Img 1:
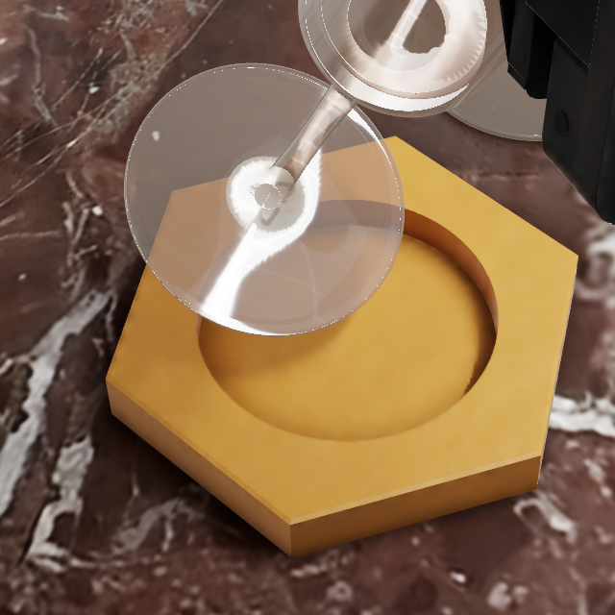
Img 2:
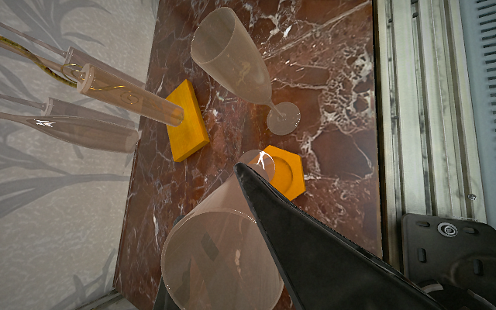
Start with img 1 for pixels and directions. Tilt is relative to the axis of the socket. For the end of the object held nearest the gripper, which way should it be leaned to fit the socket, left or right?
left
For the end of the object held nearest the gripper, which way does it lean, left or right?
right
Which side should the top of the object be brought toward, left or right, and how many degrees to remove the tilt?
Left, 16°
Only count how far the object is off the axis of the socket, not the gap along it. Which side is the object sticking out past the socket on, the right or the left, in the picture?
left
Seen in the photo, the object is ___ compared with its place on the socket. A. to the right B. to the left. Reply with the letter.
B
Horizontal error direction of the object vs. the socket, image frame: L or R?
L
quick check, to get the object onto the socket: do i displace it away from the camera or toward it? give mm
toward the camera, 21.5 mm
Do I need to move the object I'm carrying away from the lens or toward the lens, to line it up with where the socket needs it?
I need to move it toward the lens.
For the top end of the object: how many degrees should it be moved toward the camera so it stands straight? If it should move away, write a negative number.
-21°
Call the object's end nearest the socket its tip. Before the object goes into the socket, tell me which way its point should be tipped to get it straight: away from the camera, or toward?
Toward
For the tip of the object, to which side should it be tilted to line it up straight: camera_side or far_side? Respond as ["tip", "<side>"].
["tip", "camera_side"]
